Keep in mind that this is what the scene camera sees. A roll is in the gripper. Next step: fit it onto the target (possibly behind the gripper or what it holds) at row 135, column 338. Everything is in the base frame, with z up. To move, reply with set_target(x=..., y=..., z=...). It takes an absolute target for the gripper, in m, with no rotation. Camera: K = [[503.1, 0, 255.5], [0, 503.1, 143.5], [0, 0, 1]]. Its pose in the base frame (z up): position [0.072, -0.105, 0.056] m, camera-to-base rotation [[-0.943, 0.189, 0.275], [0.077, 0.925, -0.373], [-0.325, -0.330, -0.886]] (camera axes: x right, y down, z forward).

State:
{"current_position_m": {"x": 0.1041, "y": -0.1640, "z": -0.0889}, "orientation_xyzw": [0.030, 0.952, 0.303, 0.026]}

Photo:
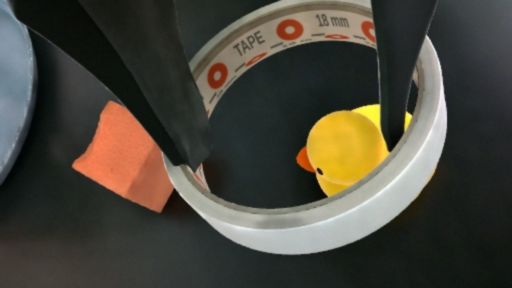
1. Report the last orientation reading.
[0.030, 0.952, 0.303, 0.026]
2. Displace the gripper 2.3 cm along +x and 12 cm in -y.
set_target(x=0.1271, y=-0.2840, z=-0.0889)
